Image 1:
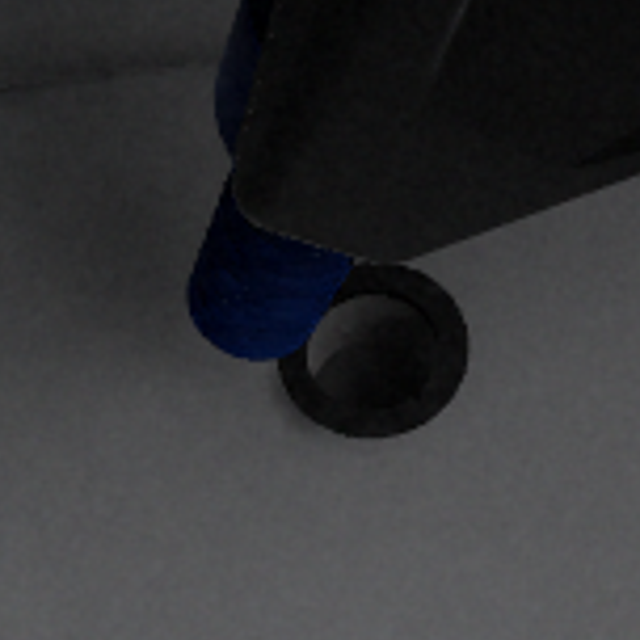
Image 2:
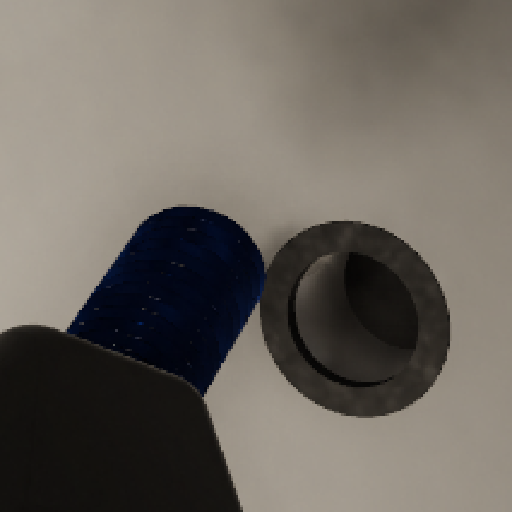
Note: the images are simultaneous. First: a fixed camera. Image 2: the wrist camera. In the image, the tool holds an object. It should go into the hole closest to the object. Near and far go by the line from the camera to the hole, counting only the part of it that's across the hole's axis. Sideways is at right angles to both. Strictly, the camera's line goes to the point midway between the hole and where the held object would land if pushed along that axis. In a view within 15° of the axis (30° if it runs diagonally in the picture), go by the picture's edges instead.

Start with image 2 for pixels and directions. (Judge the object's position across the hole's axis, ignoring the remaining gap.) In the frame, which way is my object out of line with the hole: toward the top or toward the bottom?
top
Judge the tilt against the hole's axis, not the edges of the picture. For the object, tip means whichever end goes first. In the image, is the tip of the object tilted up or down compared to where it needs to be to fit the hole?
up
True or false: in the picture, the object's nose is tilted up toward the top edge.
True
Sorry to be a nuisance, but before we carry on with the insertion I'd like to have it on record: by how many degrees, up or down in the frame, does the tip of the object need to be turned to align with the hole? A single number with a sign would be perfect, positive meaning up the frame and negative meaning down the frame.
-16.6°
